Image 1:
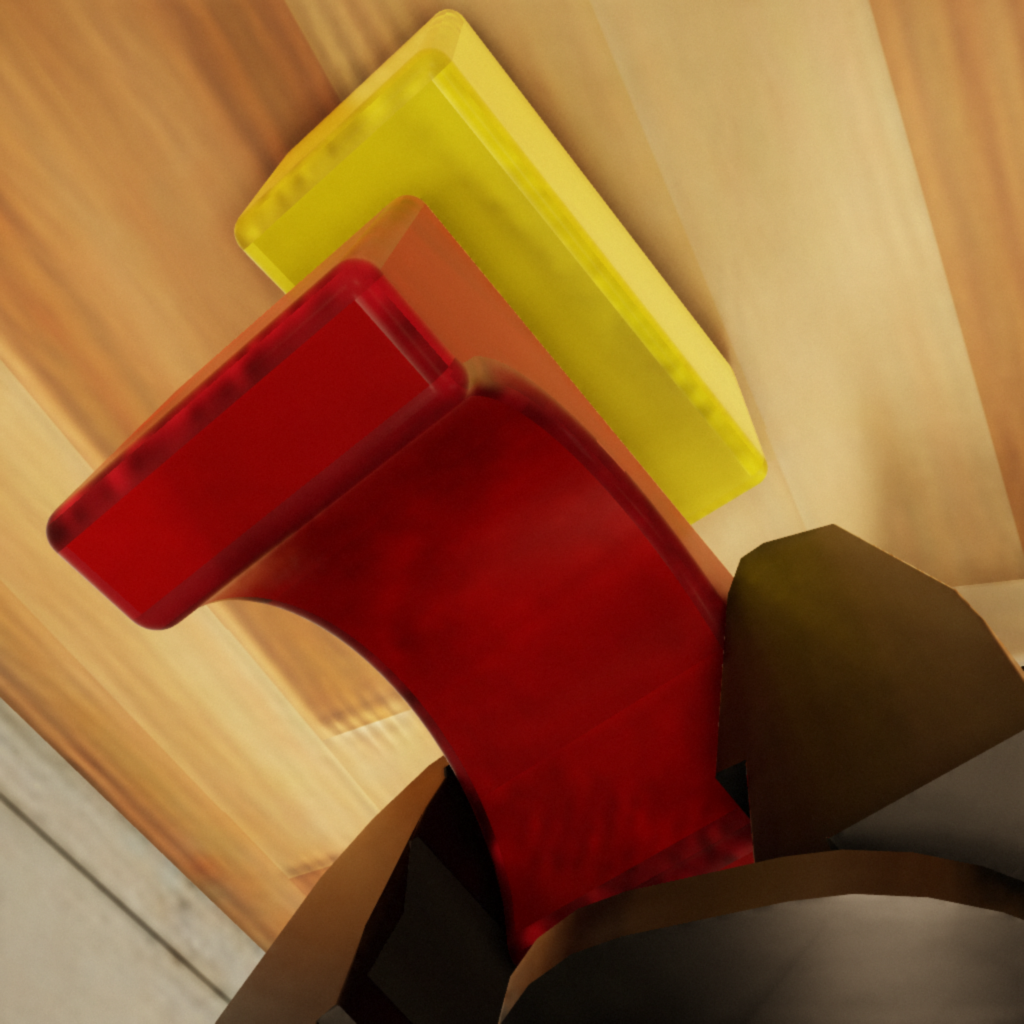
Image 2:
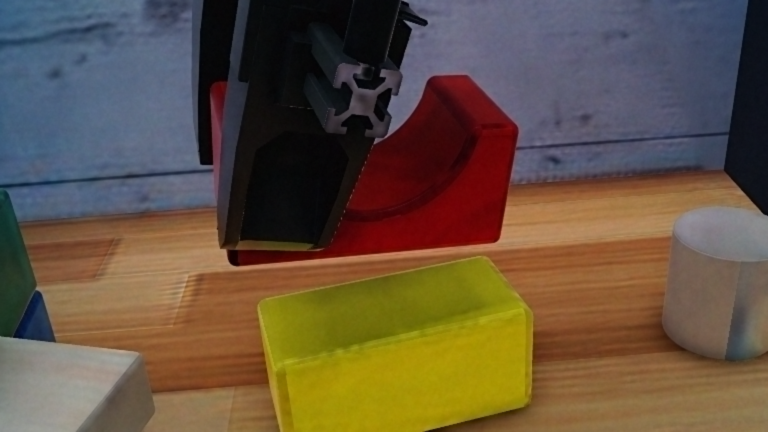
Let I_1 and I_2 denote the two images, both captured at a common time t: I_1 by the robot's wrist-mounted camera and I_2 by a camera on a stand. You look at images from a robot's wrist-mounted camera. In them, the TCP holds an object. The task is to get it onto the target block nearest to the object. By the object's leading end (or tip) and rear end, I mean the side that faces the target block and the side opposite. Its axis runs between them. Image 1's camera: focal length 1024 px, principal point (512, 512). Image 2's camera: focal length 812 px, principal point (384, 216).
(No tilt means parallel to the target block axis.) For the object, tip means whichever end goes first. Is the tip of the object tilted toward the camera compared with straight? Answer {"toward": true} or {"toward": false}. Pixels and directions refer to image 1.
{"toward": false}
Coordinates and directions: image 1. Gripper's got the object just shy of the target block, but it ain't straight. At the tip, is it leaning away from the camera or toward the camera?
Away
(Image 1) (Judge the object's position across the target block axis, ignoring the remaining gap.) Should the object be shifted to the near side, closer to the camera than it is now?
Yes
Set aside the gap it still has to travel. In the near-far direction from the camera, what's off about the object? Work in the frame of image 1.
It's too far from the camera.
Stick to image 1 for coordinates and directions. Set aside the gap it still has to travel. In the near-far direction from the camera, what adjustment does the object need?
Move it nearer the camera.
